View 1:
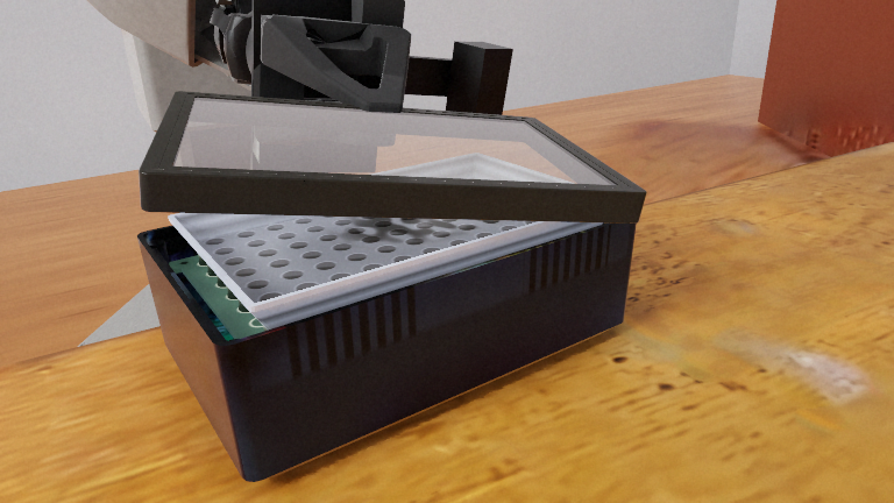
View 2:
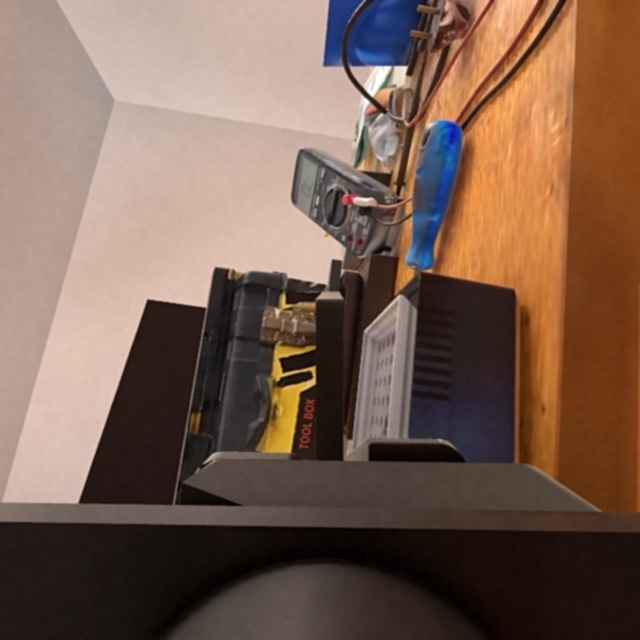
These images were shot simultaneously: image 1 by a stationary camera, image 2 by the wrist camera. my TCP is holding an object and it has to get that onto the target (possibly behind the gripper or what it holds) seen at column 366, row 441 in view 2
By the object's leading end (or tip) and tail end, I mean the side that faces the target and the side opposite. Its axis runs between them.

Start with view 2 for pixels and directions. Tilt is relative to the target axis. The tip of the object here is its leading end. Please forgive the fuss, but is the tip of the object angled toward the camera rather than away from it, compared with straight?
Yes
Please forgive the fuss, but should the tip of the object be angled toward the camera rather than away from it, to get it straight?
No
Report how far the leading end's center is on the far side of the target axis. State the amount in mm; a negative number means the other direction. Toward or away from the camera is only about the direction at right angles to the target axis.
-3.6
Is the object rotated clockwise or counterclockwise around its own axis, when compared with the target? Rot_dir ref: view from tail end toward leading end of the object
clockwise
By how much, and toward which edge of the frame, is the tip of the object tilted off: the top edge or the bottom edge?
7° toward the top edge
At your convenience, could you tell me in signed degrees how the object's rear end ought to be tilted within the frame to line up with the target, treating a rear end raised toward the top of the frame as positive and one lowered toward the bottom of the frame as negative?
+7°
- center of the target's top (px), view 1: (397, 207)
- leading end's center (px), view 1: (388, 166)
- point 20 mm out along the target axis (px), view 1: (393, 148)
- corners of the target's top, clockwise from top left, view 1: (165, 215), (477, 152), (625, 198), (248, 308)
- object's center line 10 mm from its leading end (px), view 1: (391, 137)
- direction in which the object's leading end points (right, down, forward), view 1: [-0.13, 0.90, 0.40]
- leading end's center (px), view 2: (340, 438)
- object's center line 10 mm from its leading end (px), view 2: (319, 438)
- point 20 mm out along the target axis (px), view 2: (325, 436)
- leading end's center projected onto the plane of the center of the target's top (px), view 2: (367, 442)
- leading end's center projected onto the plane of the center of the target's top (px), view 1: (391, 204)
